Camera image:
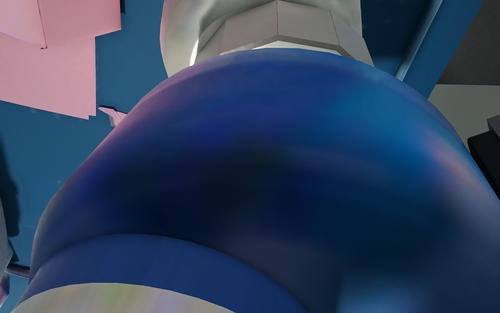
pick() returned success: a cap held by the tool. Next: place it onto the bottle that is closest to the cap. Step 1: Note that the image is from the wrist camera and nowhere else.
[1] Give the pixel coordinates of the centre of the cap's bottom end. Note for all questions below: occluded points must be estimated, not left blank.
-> (280, 224)

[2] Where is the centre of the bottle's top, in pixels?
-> (282, 131)

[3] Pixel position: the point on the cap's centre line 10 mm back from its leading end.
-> (275, 271)

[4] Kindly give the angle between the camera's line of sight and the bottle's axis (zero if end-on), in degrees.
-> 39

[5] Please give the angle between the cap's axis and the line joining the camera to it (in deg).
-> 43

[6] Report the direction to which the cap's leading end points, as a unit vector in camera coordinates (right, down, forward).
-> [0.14, -0.55, 0.82]

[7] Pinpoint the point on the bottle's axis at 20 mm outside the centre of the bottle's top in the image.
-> (284, 186)

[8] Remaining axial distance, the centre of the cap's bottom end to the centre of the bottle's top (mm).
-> 41.6 mm

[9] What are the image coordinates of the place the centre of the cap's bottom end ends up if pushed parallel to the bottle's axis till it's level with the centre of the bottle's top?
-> (277, 88)

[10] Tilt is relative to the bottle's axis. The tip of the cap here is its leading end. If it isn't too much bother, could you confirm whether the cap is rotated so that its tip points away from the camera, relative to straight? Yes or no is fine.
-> Yes

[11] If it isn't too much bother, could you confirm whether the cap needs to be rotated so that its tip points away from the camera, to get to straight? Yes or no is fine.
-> No

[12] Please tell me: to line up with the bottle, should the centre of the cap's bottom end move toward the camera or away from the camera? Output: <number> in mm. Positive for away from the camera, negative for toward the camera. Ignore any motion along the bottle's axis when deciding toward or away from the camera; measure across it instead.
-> 13.3
